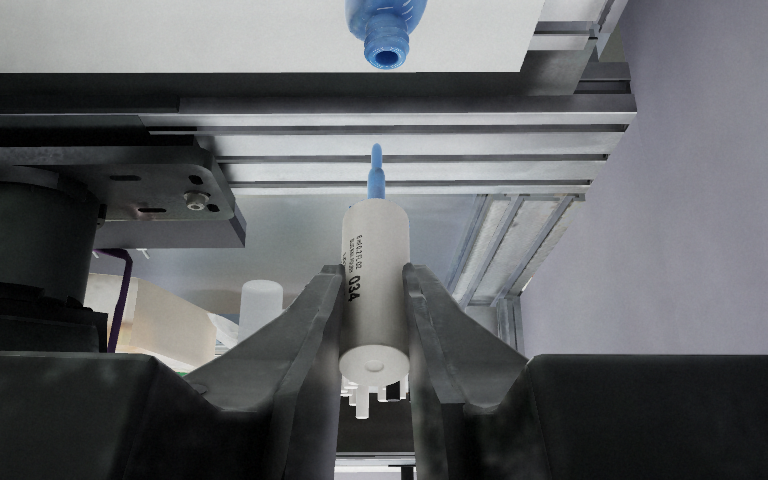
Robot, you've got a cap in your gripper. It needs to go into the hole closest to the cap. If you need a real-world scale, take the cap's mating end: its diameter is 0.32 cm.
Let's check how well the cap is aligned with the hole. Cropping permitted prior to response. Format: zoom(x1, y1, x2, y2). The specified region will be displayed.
zoom(240, 0, 530, 290)
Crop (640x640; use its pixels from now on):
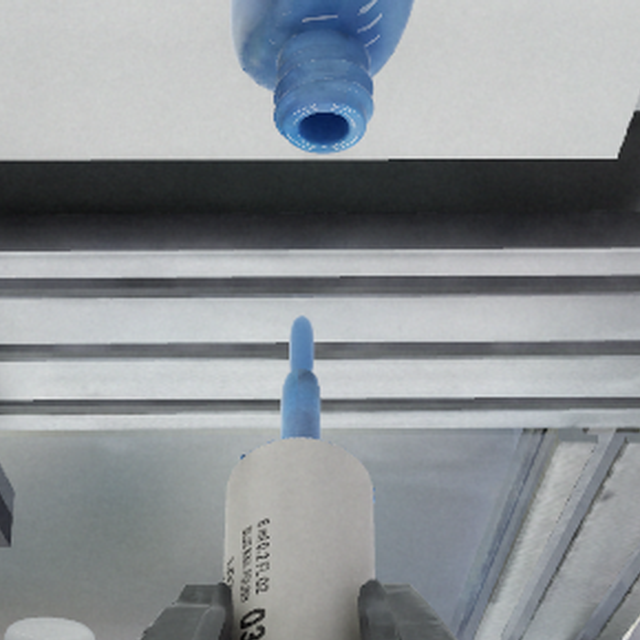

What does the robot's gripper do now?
Tilt the cap's back end 25° away from the camera, pivoting on its leading end. Move the cap 2.9 mm right and 15.3 mm toward the camera. Then push it straight in.
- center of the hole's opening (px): (324, 129)
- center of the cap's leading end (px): (301, 319)
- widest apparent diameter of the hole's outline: 49 px
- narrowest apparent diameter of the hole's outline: 31 px
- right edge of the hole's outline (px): (348, 129)
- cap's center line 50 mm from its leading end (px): (298, 592)
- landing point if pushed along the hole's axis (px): (301, 200)
